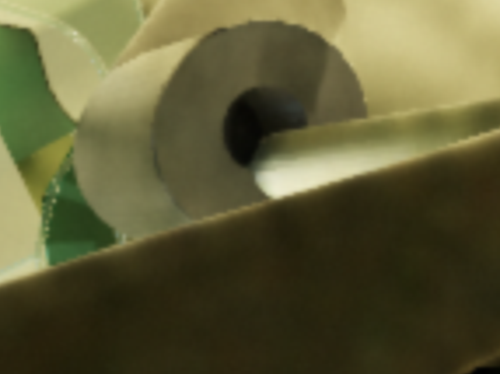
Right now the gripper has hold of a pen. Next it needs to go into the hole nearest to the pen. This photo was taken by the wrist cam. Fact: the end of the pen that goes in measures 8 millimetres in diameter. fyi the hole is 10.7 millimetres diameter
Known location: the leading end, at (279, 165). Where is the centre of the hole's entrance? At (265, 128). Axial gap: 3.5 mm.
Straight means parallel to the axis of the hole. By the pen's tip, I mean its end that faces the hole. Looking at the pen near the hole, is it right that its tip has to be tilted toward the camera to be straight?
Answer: No

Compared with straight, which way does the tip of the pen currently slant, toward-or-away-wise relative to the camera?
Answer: Toward the camera

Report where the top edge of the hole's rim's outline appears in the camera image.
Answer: (261, 84)

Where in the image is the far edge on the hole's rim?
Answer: (307, 122)

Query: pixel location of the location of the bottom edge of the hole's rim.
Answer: (269, 172)

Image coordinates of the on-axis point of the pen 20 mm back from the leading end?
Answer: (387, 150)

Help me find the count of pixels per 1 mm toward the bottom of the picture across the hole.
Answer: 8.1

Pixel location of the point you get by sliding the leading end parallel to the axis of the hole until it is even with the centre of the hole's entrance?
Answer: (269, 166)
